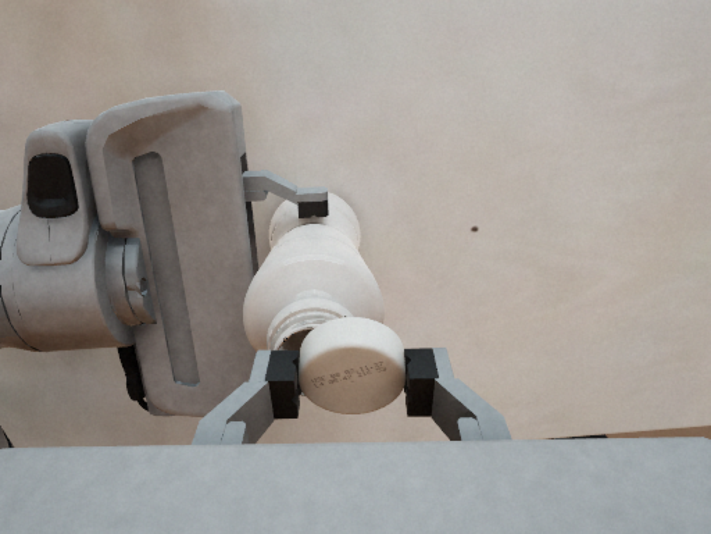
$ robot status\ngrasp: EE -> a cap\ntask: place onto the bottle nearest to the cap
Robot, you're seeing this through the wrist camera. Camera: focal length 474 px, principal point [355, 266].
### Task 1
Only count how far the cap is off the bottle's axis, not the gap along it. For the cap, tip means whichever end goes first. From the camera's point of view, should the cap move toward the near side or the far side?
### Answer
Toward the far side.
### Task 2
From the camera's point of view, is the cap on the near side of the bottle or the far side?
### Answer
The near side.
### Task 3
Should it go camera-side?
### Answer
No.
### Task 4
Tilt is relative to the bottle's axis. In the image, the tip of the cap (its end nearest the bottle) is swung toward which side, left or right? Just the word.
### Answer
right
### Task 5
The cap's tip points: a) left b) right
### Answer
b
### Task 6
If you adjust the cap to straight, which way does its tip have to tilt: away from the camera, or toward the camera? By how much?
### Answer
Away from the camera, 15 degrees
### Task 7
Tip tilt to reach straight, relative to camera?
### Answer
15° away from the camera.
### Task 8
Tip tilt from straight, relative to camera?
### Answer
15° toward the camera.
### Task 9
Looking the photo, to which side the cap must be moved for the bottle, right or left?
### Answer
Left
